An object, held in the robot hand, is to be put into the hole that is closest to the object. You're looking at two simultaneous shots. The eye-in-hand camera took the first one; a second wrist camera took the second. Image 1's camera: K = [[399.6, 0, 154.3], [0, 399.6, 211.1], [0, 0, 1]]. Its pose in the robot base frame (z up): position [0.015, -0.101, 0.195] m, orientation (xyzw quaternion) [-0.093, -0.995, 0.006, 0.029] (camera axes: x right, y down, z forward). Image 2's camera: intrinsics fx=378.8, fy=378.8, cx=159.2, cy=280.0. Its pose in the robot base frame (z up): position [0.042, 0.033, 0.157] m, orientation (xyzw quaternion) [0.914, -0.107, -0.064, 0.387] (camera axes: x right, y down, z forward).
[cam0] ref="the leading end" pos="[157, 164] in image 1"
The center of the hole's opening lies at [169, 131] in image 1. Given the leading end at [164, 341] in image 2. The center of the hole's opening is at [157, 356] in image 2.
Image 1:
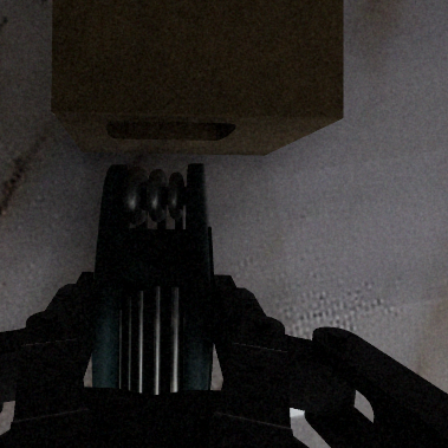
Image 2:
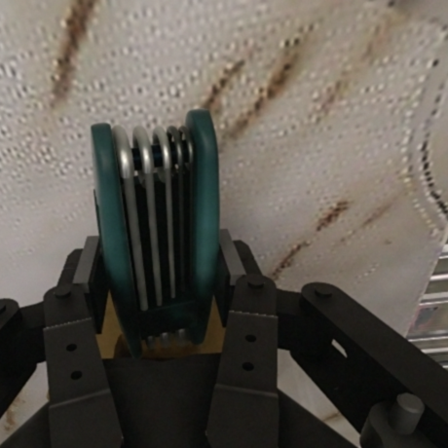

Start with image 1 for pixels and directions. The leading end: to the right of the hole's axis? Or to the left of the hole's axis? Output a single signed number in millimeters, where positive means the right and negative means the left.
-4

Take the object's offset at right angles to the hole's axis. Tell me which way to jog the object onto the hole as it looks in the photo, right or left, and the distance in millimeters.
Right, 4 millimeters

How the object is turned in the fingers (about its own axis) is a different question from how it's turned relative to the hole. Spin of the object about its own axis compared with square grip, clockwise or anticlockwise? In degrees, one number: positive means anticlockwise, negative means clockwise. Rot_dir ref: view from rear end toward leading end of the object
12

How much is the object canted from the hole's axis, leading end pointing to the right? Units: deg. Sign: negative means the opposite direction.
1

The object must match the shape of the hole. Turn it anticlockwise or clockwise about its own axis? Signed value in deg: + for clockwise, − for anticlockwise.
16
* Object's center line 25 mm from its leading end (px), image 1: [155, 233]
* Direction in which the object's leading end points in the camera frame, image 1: [0.02, -1.00, 0.03]
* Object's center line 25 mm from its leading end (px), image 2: [162, 310]
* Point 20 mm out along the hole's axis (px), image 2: [154, 333]
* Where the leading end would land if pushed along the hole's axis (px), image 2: [165, 355]
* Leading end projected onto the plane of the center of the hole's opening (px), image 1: [157, 131]
